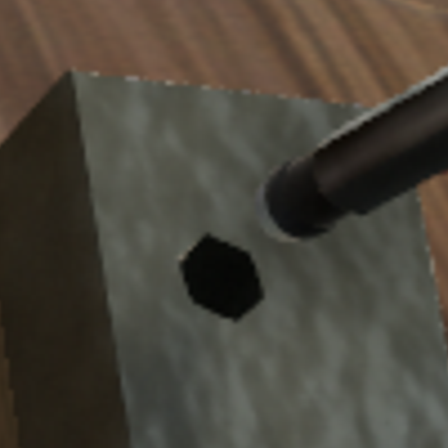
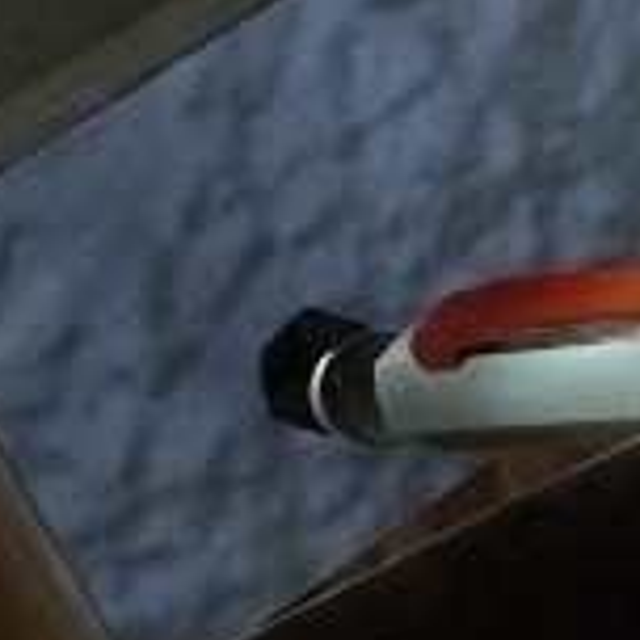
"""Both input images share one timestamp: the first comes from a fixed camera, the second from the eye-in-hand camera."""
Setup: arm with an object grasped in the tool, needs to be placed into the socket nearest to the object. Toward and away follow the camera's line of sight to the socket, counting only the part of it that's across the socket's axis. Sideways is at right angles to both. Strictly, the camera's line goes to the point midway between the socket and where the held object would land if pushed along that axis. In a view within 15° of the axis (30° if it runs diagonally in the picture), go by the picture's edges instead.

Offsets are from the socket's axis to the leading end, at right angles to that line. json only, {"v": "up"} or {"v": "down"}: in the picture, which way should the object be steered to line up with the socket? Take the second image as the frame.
{"v": "up"}

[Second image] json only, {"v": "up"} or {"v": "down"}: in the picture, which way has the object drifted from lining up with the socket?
{"v": "down"}

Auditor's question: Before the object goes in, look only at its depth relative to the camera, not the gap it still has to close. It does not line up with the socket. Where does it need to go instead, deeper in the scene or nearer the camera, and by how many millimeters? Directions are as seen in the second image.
Deeper in the scene, 2 mm

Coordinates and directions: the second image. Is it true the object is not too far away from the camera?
Yes

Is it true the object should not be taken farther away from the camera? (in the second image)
No

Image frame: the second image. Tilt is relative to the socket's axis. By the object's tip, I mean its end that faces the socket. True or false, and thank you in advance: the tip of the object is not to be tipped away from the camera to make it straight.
False

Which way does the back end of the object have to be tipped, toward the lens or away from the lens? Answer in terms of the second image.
Toward the lens

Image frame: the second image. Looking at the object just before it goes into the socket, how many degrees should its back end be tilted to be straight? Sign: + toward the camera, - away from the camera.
+3°

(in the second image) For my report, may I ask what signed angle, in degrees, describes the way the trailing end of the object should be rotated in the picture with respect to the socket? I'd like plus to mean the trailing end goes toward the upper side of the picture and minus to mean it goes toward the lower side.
-10°
